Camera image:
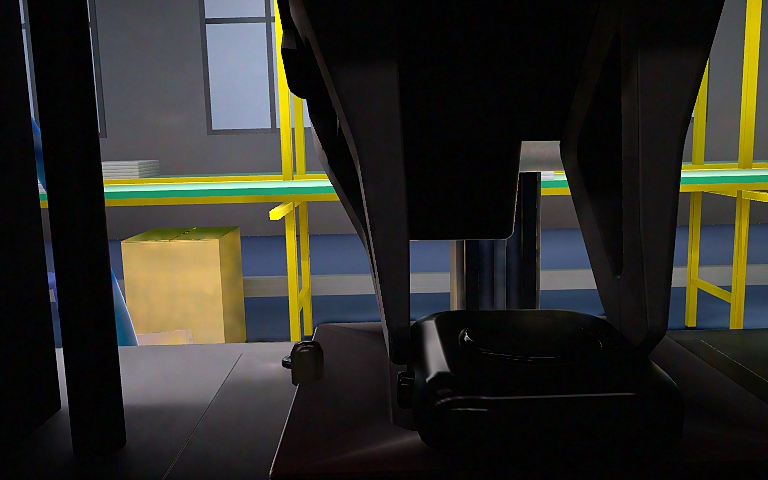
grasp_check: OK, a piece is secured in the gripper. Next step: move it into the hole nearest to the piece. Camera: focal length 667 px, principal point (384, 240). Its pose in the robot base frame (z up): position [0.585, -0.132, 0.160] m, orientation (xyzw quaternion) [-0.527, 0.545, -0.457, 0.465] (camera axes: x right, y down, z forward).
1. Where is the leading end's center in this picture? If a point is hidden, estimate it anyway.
(525, 399)
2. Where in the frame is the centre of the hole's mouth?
(506, 371)
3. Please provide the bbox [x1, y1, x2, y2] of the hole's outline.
[381, 329, 693, 433]
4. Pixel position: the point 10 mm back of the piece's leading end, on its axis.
(527, 342)
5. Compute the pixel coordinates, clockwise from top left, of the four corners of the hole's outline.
(381, 335), (588, 329), (693, 424), (384, 433)
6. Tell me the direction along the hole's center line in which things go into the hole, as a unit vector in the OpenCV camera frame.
[0.03, 0.99, 0.15]
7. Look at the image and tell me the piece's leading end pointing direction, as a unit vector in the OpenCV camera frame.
[0.01, 0.98, 0.18]
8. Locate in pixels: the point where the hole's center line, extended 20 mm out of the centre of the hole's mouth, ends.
(506, 269)
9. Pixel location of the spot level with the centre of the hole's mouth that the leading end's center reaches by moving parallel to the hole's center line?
(525, 406)
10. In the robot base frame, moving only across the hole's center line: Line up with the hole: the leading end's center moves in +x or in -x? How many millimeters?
16.9 mm +x
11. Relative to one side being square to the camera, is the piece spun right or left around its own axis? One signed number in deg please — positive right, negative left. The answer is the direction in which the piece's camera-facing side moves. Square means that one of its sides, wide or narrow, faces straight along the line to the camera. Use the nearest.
13.2
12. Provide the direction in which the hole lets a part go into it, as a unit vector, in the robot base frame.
[0.00, 0.00, -1.00]
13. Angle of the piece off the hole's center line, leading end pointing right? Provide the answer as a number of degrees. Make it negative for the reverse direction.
-1.4
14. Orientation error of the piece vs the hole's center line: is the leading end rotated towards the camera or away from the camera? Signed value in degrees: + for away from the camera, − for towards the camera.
1.5
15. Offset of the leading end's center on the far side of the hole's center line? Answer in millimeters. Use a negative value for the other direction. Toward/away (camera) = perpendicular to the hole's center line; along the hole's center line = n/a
-16.6
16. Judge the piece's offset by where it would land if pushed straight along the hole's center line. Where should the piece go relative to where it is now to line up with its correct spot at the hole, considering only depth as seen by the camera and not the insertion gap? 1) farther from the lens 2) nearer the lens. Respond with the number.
1
